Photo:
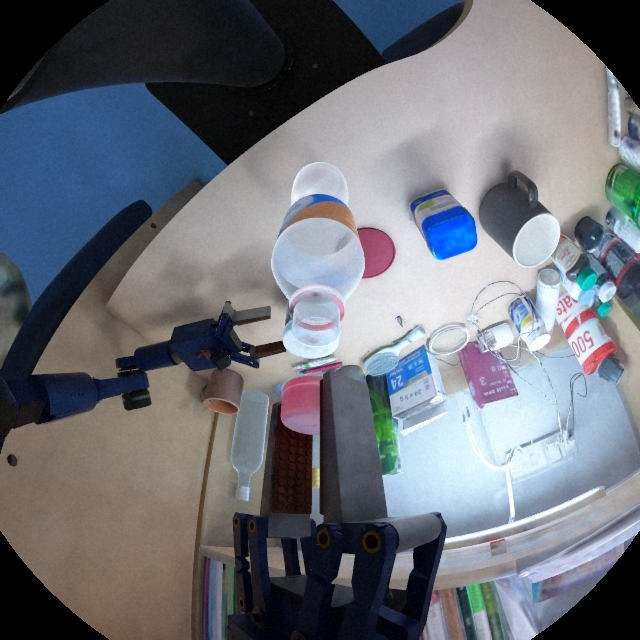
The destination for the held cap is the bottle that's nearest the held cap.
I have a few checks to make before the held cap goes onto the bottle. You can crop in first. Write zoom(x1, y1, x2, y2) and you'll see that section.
zoom(240, 270, 400, 430)
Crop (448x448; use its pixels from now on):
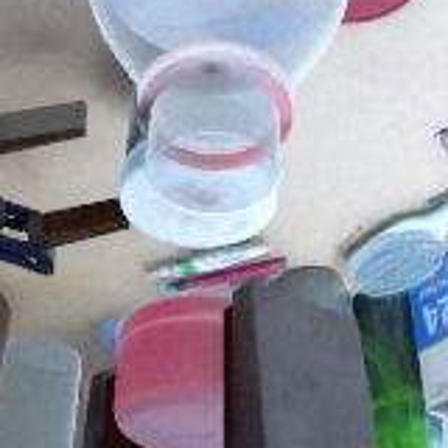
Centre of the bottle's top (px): (213, 175)
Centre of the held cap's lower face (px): (214, 342)
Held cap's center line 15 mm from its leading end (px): (209, 424)
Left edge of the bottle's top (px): (144, 174)
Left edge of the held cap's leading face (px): (121, 336)
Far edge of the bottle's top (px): (212, 217)
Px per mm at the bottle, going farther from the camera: 3.4
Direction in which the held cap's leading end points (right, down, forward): [0.05, -0.72, 0.69]
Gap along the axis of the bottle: 33.2 mm
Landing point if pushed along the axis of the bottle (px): (217, 190)
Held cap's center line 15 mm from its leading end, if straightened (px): (213, 425)
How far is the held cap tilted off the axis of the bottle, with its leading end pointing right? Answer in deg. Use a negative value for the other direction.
3
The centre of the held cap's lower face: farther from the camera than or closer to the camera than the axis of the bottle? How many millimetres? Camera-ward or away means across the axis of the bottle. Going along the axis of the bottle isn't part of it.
Farther, 4.4 mm
